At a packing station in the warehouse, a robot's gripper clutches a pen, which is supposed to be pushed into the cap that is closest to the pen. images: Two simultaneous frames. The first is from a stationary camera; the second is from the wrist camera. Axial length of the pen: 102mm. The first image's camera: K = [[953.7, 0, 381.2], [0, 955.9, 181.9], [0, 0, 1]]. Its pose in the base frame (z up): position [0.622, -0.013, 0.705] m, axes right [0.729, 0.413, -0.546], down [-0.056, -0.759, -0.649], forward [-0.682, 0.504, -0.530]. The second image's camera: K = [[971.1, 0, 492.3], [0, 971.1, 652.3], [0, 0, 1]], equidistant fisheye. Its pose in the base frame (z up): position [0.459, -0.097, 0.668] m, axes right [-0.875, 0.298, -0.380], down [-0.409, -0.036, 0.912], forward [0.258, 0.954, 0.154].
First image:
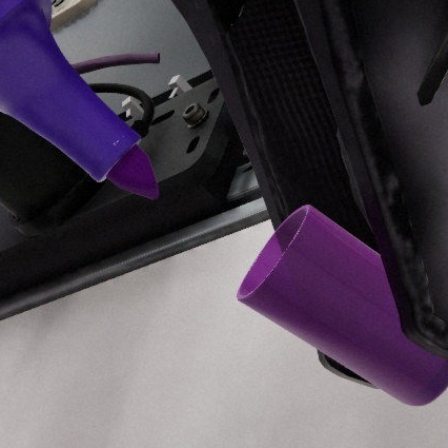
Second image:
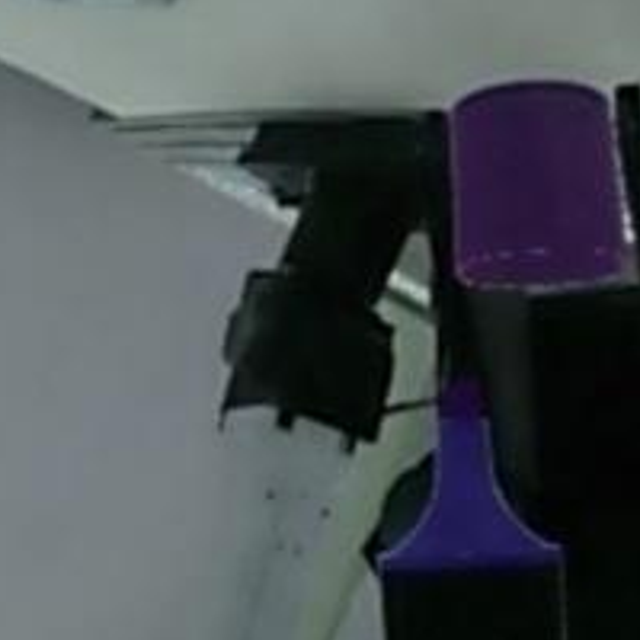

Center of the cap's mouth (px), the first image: [271, 252]
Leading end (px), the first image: [159, 195]
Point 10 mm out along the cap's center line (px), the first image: [214, 214]
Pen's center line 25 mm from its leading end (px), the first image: [10, 62]
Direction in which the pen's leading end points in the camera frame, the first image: [0.73, 0.67, 0.13]
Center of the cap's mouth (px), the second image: [542, 269]
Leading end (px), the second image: [459, 377]
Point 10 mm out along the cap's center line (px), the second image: [546, 329]
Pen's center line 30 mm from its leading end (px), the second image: [471, 577]
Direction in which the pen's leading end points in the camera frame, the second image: [-0.05, -0.98, -0.17]
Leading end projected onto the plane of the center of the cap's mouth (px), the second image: [454, 265]
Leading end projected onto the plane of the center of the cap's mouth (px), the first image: [273, 270]
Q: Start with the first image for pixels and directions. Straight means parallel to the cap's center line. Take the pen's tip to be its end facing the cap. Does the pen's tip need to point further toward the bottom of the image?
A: No
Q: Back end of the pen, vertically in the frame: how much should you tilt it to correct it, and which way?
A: 8°, down
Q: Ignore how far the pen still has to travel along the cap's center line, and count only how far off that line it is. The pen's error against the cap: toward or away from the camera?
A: Toward
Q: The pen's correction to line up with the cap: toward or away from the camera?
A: Away
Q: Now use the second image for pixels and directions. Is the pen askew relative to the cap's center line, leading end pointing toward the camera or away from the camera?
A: Toward
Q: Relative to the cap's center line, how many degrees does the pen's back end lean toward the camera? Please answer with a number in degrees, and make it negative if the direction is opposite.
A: -8
